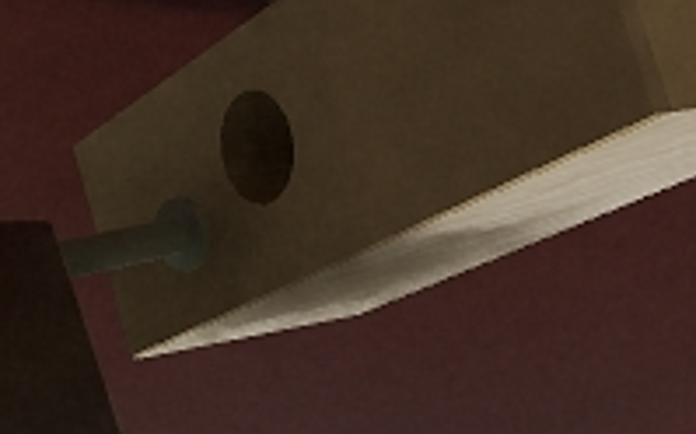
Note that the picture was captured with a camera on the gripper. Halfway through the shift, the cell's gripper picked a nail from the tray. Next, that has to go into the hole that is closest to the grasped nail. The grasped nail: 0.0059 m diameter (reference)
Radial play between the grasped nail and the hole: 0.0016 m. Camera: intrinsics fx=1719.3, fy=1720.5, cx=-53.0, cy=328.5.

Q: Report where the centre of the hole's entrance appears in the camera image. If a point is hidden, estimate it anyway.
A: (256, 147)

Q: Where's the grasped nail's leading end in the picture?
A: (186, 233)

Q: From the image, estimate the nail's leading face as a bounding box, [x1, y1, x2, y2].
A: [162, 197, 211, 269]

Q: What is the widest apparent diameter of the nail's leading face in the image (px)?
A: 73

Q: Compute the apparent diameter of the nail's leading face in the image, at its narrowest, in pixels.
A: 47

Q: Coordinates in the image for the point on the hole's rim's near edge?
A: (293, 140)

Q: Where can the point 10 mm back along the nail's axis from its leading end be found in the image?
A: (88, 254)

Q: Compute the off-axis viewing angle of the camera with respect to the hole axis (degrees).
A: 52

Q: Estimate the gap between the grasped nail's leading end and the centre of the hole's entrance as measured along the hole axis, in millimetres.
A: 3.7

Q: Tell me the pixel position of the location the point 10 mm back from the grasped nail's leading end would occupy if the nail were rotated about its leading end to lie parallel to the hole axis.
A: (82, 250)

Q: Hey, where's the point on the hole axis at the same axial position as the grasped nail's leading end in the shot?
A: (218, 152)

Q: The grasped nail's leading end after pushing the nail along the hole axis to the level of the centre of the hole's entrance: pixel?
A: (223, 227)

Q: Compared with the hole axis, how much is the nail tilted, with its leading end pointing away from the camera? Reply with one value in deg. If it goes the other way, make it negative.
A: 4

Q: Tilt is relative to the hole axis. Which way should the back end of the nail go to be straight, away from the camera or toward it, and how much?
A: Away from the camera, 4 degrees.

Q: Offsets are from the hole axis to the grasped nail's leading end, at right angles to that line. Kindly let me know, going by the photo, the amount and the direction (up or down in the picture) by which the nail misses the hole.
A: Down, 5.9 mm

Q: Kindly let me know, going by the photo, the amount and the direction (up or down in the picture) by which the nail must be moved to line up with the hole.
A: Up, 5.9 mm

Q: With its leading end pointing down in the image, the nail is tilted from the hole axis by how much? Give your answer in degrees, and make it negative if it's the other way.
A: -2

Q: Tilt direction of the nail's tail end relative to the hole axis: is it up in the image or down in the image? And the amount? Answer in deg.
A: 2 degrees down

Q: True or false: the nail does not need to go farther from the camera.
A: True

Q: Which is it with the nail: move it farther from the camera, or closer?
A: Move it closer to the camera, 5.7 mm.
